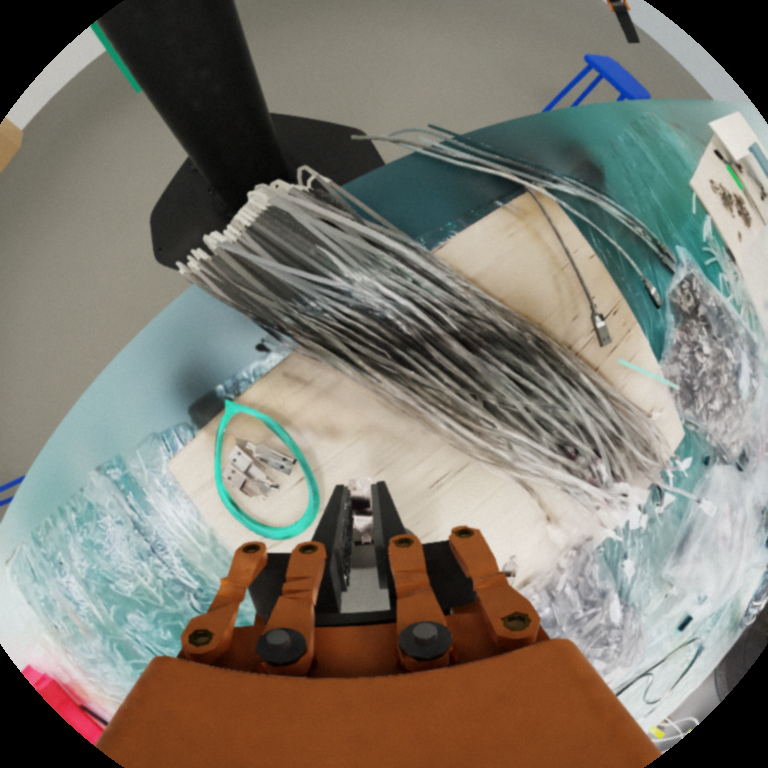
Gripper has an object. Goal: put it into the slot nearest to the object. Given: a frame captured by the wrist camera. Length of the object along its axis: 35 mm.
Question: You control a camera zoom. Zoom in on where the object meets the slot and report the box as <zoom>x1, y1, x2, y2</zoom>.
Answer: <zoom>310, 470, 430, 590</zoom>
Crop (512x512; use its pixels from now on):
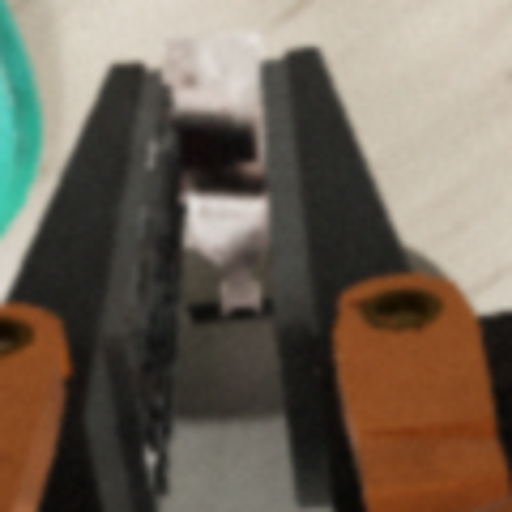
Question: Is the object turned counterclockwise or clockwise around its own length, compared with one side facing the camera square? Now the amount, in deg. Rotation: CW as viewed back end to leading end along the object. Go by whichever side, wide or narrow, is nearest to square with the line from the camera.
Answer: Clockwise, 3°
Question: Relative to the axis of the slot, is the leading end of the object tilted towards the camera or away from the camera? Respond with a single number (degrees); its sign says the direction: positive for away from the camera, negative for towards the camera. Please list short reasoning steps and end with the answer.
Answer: If it were straight, the object would be seen about 63° from end-on
It's seen about 77° from end-on
Its back end leans 77 - 63 = 14° away from the camera, so its leading end points towards the camera
=> -14
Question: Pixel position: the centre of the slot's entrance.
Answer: [238, 310]
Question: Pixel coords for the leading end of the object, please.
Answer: [242, 310]
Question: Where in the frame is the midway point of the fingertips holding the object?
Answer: [223, 144]
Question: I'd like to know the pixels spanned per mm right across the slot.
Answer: 7.9
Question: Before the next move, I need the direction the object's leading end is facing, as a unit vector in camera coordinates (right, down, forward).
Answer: [0.11, 0.96, -0.26]
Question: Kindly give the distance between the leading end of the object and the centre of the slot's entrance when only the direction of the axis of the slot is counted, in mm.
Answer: 1.9 mm
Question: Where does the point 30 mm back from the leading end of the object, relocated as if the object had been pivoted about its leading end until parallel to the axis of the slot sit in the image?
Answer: [215, 86]
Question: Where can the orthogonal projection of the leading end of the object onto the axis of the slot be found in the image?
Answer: [237, 297]
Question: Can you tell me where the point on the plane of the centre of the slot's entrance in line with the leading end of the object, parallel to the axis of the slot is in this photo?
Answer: [244, 323]
